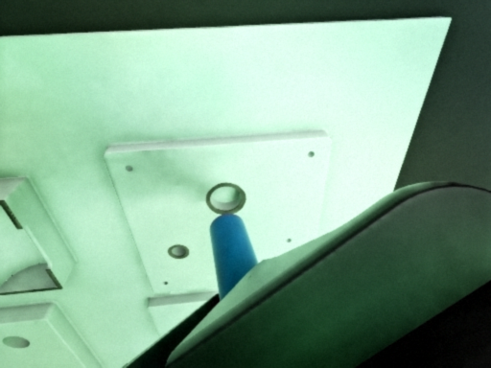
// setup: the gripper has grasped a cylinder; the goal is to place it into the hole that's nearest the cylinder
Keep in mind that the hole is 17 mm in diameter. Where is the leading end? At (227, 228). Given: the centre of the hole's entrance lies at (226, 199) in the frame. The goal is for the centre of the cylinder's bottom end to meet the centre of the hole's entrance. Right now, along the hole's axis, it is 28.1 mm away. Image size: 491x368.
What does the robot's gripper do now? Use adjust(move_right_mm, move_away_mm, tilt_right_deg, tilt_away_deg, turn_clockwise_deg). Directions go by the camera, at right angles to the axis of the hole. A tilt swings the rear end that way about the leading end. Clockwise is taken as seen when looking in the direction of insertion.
adjust(0.4, 5.1, -6, 9, 0)
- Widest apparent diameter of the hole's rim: 32 px
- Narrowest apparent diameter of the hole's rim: 25 px
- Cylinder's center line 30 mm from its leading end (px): (239, 275)
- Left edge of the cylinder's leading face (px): (209, 230)
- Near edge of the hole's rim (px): (225, 186)
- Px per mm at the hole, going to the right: 1.8
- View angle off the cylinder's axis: 35°
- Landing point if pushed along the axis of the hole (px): (224, 191)
